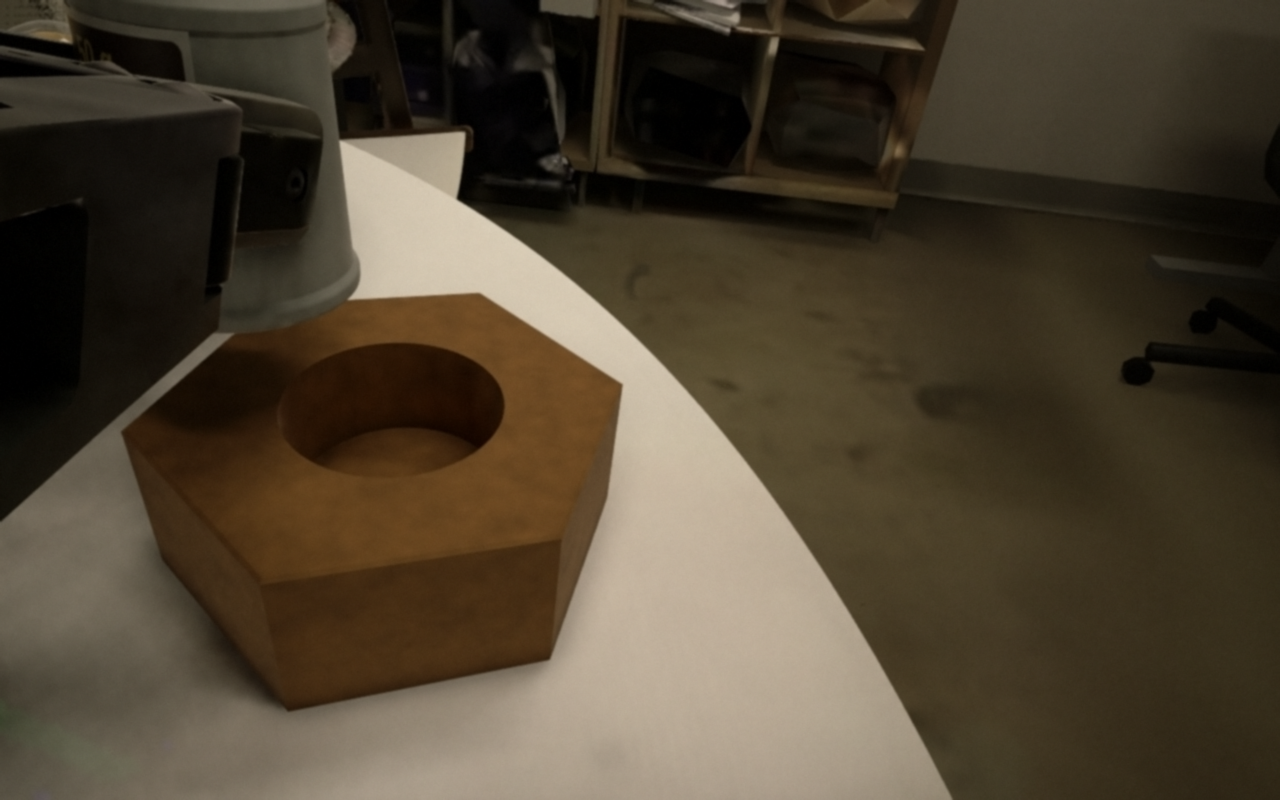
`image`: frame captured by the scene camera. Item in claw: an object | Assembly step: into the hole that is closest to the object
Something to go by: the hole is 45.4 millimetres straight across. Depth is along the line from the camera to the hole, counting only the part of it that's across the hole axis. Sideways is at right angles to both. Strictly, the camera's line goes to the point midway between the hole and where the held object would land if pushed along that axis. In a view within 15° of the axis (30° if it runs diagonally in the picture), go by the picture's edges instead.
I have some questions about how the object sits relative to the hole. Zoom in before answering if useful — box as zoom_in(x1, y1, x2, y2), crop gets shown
zoom_in(0, 0, 740, 740)
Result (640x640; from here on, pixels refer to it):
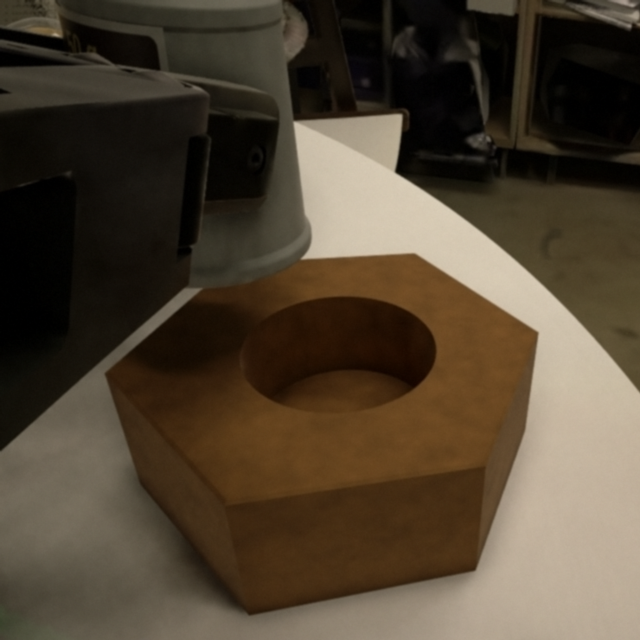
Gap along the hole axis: 24 mm
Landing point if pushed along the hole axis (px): (223, 327)
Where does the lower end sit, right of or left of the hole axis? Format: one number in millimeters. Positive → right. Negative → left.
-26
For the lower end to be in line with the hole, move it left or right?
Right
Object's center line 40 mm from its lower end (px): (184, 55)
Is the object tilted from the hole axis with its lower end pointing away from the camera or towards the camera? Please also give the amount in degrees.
Towards, 4 deg
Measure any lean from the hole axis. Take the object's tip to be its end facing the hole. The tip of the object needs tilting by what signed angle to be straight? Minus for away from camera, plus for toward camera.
-4°
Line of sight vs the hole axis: 52 deg
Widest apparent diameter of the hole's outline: 197 px
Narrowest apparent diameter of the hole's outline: 116 px
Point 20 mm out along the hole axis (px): (336, 278)
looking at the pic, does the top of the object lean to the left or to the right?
right
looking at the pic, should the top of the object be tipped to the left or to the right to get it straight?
left
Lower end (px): (208, 242)
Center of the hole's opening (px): (341, 348)
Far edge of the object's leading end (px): (208, 203)
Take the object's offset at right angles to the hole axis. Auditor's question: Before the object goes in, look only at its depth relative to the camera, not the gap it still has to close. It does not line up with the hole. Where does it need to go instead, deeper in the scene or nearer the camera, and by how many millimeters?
Nearer the camera, 14 mm
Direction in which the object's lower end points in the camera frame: [-0.14, 0.83, 0.54]
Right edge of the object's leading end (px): (311, 239)
